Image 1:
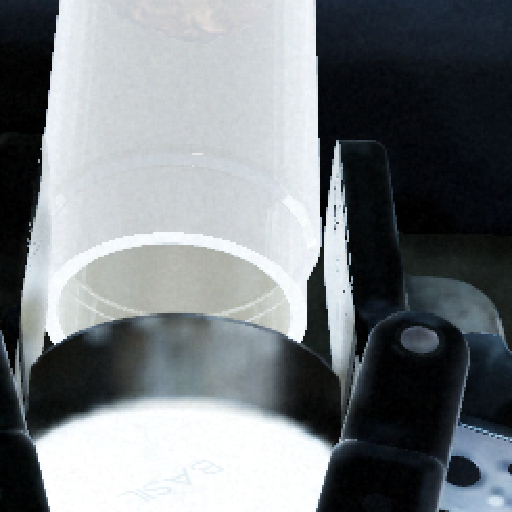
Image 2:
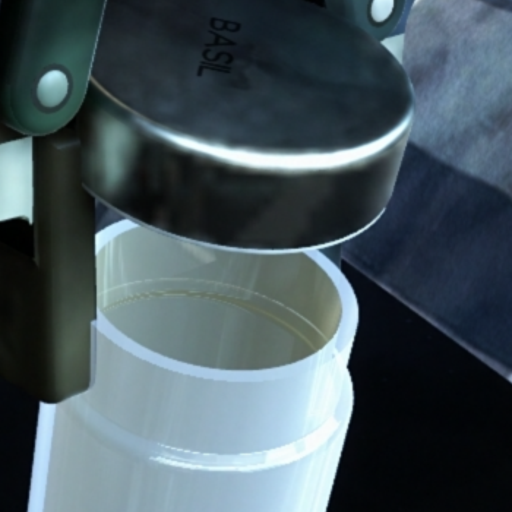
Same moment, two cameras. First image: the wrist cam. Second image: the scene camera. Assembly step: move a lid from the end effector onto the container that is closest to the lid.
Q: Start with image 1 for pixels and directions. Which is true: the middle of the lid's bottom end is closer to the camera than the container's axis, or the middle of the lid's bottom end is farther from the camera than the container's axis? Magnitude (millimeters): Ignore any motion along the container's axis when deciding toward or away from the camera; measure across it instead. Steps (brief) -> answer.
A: Image 1: leading end at (183, 405), container at (174, 319)
Image 2: leading end at (224, 153), container at (216, 289)
Let g be the gap along the axis, d the offset away from image 1's camera, and s the offset to the right in image 1
s ≈ 1.8 mm
In image 1 it looks 11.5 mm out along the axis: 0.8 g + 0.6 d = 11.5
In image 2 it looks 17.3 mm out along the axis: 0.82 g - 0.4 d + 0.41 s = 17.3
Solving: g = 17.9 mm, d = -4.7 mm
Answer: Closer, 4.7 mm

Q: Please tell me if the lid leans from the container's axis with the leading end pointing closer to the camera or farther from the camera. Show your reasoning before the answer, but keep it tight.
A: Leading end at (183, 405)
10 mm back along its center line: (181, 469)
If it were straight, that would be at (180, 468)
The difference has a component of 1.7 px farther from the camera
At about 3.97 px/mm, that's 1.7 / 3.97 = 0.4 mm
Its back end leans asin(0.4 / 10) = 2° that way, so its leading end points closer to the camera
Answer: Closer

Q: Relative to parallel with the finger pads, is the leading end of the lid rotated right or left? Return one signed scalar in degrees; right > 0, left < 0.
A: 0
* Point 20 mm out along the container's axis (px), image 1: (168, 435)
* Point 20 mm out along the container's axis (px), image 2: (239, 159)
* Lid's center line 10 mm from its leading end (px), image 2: (239, 85)
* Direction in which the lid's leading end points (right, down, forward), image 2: [-0.20, 0.77, 0.61]
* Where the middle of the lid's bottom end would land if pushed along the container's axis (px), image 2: (205, 267)
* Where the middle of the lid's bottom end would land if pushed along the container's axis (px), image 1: (188, 300)

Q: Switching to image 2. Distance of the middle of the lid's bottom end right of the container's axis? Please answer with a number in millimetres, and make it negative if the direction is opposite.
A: -2.0

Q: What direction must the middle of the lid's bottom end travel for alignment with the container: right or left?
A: Right
